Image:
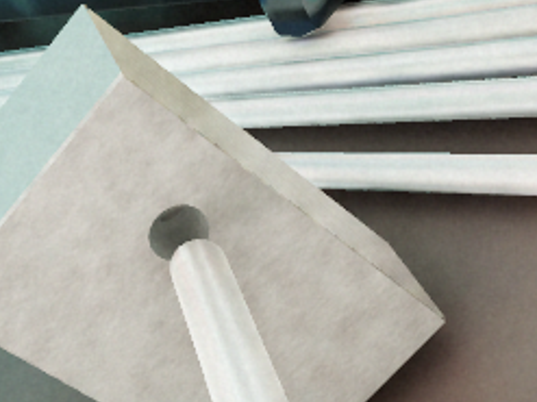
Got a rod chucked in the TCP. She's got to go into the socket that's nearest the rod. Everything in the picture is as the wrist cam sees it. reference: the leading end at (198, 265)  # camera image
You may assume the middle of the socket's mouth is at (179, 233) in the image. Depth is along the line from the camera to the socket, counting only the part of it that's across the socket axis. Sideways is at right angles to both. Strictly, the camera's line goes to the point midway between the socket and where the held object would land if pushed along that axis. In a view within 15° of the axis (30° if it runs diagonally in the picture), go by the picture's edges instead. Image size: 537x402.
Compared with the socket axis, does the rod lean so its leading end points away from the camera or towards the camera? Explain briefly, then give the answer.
If it were straight, the rod would be seen about 34° from end-on
It's seen about 25° from end-on
Its back end leans 34 - 25 = 9° towards the camera, so its leading end points away from the camera
So: Away

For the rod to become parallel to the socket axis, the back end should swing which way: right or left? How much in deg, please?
Right, 3°

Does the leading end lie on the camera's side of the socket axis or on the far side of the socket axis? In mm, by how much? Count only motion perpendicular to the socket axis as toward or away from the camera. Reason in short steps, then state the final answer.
Leading end at (198, 265), socket at (179, 233)
Gap along the axis ≈ 11.4 mm
Pushed straight in, it lands at (183, 238)
Its miss has a component of 6.2 px away from the camera
Scale that way ≈ 4.09 px/mm
Offset = 6.2 / 4.09 = 1.5 mm
So: Far side, 1.5 mm

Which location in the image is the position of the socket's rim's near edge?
(166, 209)

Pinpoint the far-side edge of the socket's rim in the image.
(191, 257)

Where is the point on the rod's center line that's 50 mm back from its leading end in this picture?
(242, 382)

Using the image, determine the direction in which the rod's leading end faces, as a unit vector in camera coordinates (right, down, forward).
[-0.15, -0.51, 0.85]
